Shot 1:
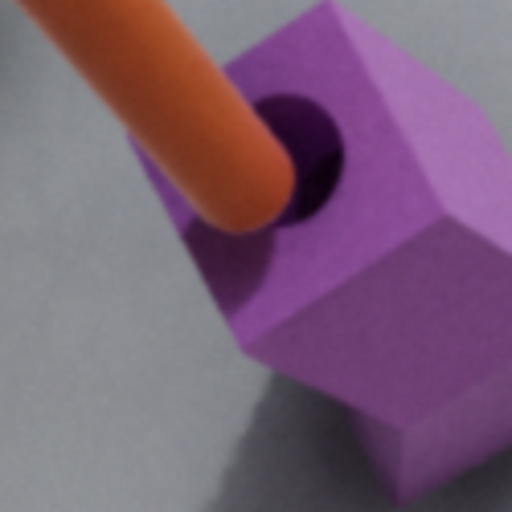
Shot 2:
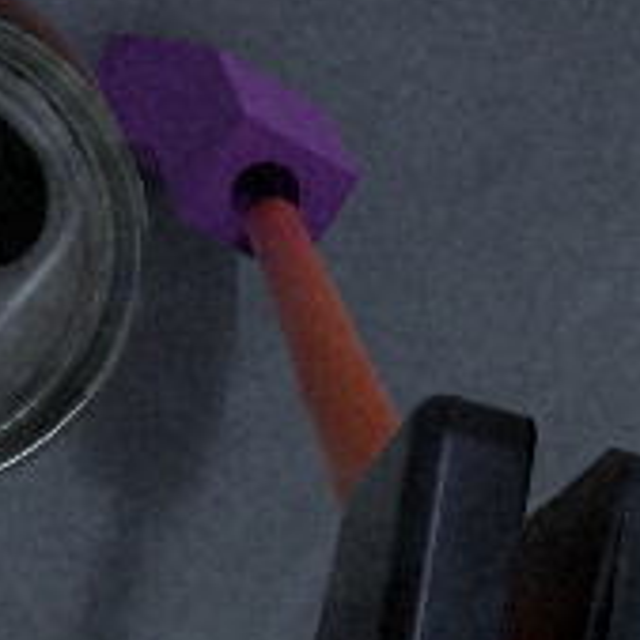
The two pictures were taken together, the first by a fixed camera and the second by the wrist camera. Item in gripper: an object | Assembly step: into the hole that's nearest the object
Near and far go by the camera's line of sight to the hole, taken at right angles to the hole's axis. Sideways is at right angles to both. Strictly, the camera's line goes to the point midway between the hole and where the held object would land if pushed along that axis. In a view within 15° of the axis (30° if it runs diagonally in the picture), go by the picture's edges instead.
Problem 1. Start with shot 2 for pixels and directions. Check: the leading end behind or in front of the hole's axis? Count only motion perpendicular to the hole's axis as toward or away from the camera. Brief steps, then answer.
Shot 2: leading end at (273, 223), hole at (265, 195)
Shot 1: leading end at (246, 187), hole at (279, 161)
Let g be the gap along the axis, d the offset away from shot 2's camera, and s the offset to the right in shot 2
s ≈ -0.5 mm
In shot 2 it looks 4.3 mm out along the axis: 0.39 g + 0.92 d = 4.3
In shot 1 it looks 1.1 mm out along the axis: 0.48 g - 0.37 d - 0.79 s = 1.1
Solving: g = 3.8 mm, d = 3.1 mm
Final answer: behind
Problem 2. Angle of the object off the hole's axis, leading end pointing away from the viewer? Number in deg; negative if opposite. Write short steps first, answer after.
If it were straight, the object would be seen about 24° from end-on
It's seen about 11° from end-on
Its rear end leans 24 - 11 = 13° toward the viewer, so its leading end points away from the viewer
Final answer: 13
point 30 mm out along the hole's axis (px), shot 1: (93, 48)
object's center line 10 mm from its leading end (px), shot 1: (193, 123)
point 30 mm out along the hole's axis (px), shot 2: (298, 275)
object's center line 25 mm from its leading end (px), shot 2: (285, 254)
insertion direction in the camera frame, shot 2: [-0.26, -0.46, 0.85]
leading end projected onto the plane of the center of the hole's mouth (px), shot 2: (269, 213)
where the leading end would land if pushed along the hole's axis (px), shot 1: (267, 199)
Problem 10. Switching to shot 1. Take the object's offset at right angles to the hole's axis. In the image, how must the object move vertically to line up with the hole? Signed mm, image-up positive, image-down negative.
+3.0 mm
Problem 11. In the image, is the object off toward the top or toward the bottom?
Bottom
